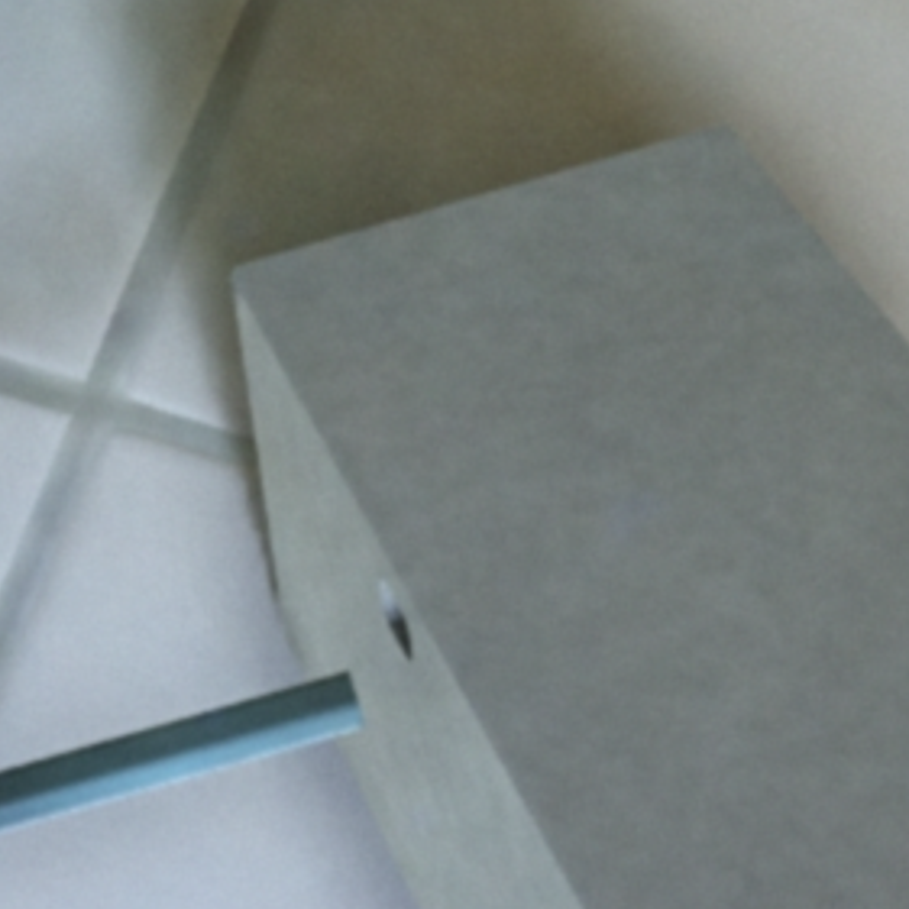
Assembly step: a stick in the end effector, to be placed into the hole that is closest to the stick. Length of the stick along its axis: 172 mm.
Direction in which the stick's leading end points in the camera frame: [0.96, -0.28, 0.03]
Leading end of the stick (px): (356, 698)
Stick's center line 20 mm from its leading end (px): (88, 776)
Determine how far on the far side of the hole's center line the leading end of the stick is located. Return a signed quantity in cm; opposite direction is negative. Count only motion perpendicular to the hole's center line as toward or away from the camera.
-0.14
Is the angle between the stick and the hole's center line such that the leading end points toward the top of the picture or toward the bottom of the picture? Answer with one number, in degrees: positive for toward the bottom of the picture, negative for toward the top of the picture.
2
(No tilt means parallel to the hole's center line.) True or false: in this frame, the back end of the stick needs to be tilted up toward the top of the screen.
False
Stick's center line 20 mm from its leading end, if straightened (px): (90, 786)
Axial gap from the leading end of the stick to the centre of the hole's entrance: 0.48 cm
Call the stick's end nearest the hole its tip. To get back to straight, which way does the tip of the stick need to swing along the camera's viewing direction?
Away from the camera
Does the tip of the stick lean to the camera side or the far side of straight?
It leans to the camera side, by 9°.
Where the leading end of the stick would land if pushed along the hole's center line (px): (418, 678)
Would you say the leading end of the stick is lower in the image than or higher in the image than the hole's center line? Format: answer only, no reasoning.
Lower
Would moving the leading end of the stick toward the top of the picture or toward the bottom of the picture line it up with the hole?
Up
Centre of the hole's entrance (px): (395, 619)
